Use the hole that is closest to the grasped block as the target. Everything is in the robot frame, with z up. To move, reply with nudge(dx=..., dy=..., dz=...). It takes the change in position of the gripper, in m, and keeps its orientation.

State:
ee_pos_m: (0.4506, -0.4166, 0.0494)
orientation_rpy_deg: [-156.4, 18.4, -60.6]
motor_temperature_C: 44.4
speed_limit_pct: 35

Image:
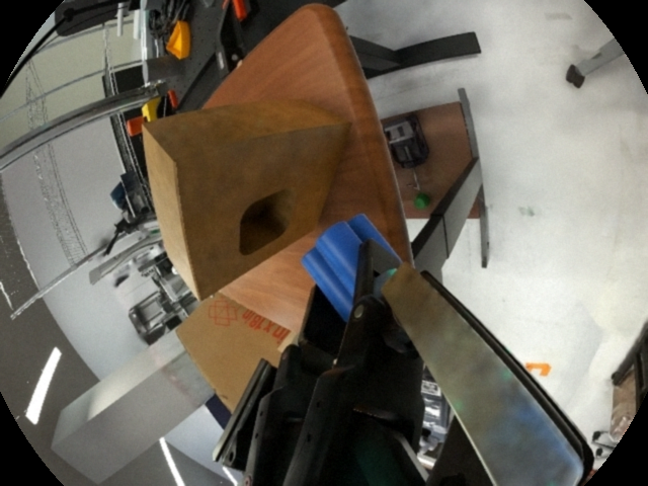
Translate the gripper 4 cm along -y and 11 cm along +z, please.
nudge(dx=0.0000, dy=-0.0400, dz=0.1100)

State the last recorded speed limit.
35%
